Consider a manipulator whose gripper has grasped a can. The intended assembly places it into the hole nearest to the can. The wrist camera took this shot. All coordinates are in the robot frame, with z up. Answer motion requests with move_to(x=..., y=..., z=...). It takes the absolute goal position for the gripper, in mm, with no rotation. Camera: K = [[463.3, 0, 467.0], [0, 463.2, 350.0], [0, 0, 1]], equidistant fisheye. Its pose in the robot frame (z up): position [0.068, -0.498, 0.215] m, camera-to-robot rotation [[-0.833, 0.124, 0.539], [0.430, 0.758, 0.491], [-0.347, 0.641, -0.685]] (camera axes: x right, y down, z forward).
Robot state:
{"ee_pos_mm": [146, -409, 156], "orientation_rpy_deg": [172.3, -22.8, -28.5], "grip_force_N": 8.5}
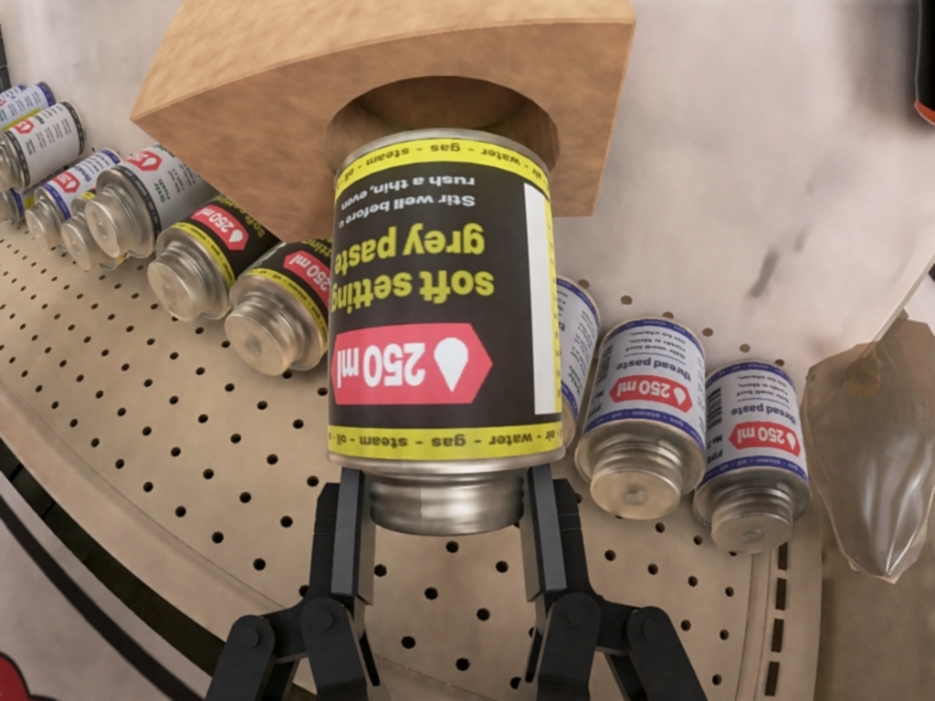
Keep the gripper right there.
move_to(x=146, y=-409, z=156)
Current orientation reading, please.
[172.3, -22.8, -28.5]
